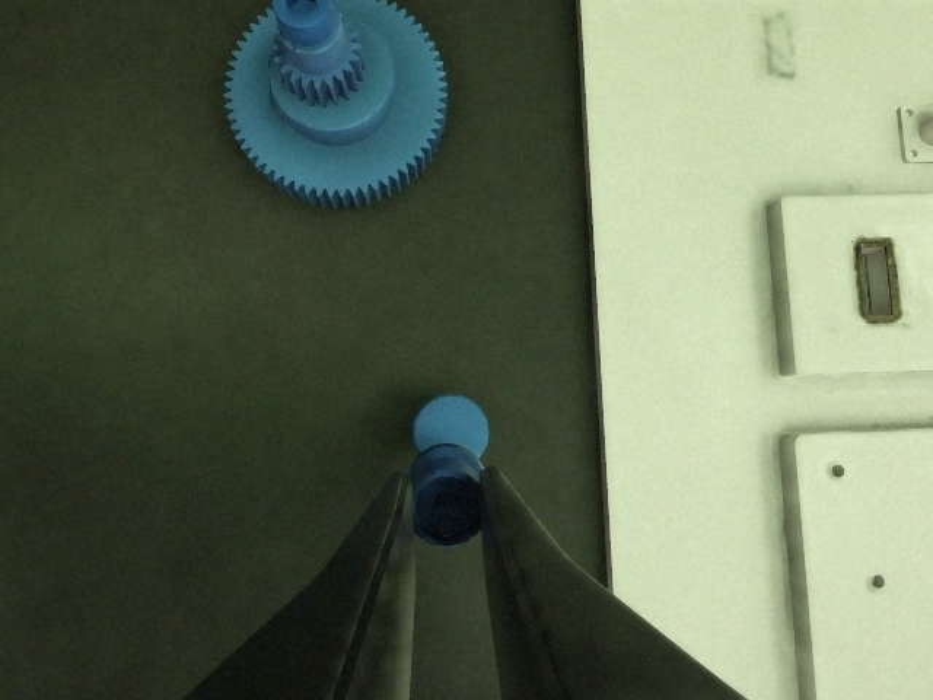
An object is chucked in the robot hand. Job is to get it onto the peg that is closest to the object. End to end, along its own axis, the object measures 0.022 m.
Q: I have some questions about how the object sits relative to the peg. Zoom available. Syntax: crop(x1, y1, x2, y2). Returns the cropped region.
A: crop(260, 340, 540, 620)
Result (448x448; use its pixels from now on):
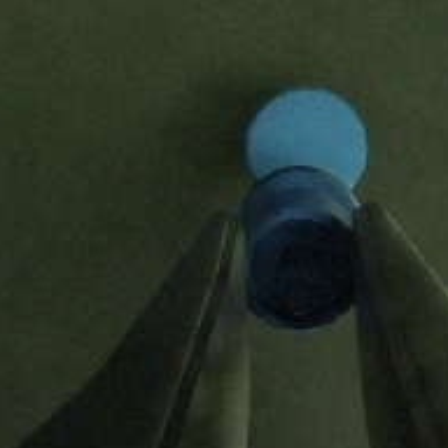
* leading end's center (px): [299, 225]
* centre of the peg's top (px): [306, 148]
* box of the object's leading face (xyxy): [237, 164, 361, 285]
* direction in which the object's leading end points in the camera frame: [-0.03, -0.12, 0.99]
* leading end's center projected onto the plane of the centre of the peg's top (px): [298, 215]
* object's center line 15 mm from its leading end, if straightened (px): [301, 237]
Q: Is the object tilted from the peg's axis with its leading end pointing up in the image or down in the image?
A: up
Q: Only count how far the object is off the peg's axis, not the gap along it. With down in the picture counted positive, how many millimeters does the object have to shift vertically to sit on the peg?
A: -8.6 mm
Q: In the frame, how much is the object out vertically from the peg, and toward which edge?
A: 8.6 mm, toward the bottom edge
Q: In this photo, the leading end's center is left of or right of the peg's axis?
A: left
